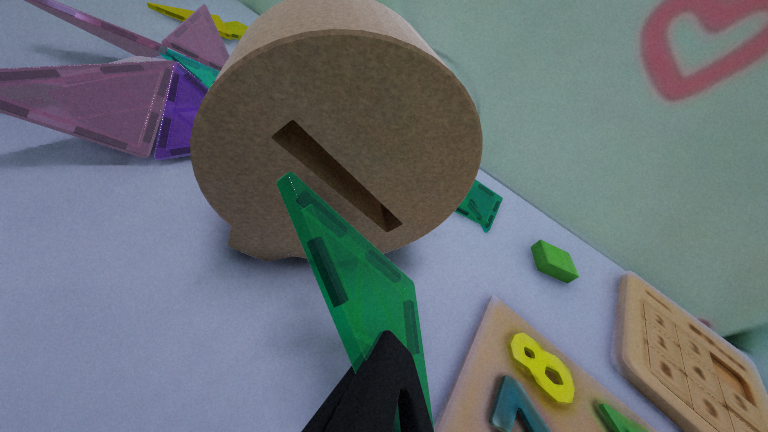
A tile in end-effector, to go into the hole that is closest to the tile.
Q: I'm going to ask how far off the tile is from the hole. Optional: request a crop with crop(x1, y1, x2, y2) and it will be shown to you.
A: crop(180, 62, 550, 432)
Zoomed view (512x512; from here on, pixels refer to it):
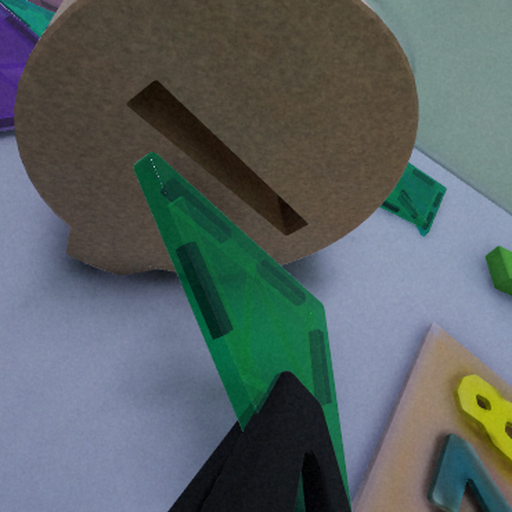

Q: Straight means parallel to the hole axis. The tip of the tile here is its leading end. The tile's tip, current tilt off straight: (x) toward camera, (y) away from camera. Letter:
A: y

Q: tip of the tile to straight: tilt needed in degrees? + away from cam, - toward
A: -8.7°

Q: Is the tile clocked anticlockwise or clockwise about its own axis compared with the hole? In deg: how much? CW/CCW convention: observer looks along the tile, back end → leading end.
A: 1.8 degrees anticlockwise

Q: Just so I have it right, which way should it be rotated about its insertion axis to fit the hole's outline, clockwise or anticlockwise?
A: Clockwise

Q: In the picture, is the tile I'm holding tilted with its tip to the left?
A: No

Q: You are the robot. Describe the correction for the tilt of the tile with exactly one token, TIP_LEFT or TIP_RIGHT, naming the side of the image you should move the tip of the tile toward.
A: TIP_LEFT

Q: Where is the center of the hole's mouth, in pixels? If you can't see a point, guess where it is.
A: [237, 177]

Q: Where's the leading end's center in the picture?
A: [248, 246]

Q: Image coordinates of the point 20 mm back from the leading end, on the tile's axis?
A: [244, 310]

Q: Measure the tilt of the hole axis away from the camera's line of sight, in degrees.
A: 43.5

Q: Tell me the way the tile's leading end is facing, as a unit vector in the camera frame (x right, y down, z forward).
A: [-0.03, -0.66, 0.75]

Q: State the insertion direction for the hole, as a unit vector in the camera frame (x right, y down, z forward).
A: [-0.17, -0.75, 0.64]

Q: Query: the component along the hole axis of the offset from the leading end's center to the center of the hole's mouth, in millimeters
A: 27.5

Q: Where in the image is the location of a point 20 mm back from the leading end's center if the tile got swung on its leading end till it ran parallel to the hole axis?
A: [257, 316]

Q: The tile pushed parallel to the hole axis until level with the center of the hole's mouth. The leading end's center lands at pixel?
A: [238, 176]
